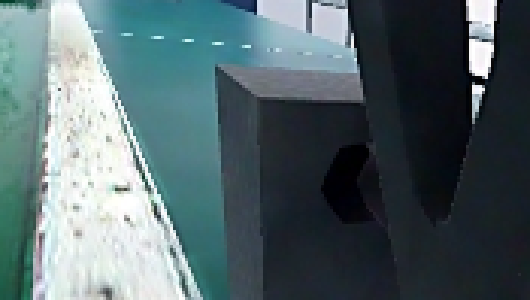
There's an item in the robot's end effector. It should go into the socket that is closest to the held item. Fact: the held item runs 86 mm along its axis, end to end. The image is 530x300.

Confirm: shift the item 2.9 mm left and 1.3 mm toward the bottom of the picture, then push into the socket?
Not yet. Swing the item's rear end 10 degrees toward the top of the picture, pivoting on its leading end. Then make that move, and guide it straight in.
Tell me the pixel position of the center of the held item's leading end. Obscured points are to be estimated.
[386, 174]
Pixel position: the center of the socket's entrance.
[363, 184]
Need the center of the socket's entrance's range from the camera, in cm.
8.4 cm
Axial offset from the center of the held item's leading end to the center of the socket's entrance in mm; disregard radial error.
1.3 mm
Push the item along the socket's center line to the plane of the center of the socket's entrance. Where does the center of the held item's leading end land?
[382, 171]
